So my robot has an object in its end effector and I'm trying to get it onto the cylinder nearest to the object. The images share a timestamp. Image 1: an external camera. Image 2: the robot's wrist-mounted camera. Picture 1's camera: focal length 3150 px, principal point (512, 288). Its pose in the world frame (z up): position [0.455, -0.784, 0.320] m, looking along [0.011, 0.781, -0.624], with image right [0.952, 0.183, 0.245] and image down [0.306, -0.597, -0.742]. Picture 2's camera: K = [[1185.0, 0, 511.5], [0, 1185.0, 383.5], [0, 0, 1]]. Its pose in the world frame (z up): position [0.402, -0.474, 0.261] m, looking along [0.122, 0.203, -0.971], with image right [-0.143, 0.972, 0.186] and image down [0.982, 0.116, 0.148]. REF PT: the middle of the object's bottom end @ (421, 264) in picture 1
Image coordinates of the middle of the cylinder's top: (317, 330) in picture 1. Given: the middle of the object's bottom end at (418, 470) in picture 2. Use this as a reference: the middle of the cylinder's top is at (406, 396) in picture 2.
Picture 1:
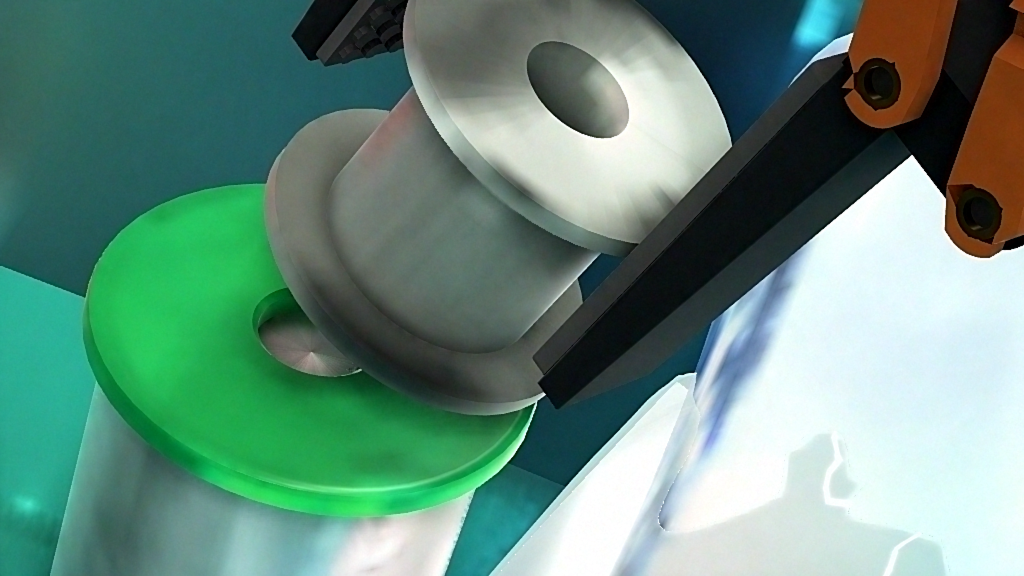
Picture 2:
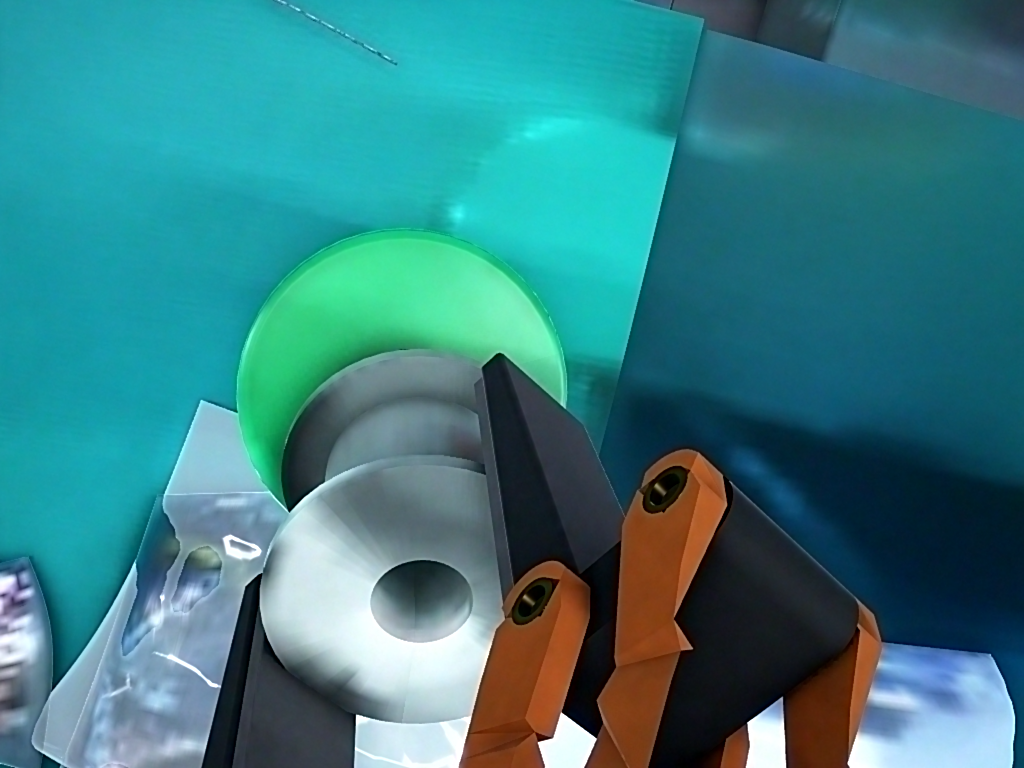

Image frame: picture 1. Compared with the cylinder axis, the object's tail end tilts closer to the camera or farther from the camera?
Closer
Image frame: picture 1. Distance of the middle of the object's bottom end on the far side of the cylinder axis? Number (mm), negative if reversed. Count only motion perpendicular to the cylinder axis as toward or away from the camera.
1.8
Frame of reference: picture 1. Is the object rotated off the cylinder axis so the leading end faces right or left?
Left
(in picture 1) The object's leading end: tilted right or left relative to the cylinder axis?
Left
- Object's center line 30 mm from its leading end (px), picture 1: (538, 134)
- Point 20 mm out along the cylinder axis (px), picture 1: (347, 223)
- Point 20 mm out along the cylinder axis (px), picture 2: (417, 413)
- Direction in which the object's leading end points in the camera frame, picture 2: [-0.08, -0.45, 0.89]
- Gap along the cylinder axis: 15.3 mm
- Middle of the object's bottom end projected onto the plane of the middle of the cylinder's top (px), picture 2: (410, 453)
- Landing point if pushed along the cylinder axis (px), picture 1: (397, 345)
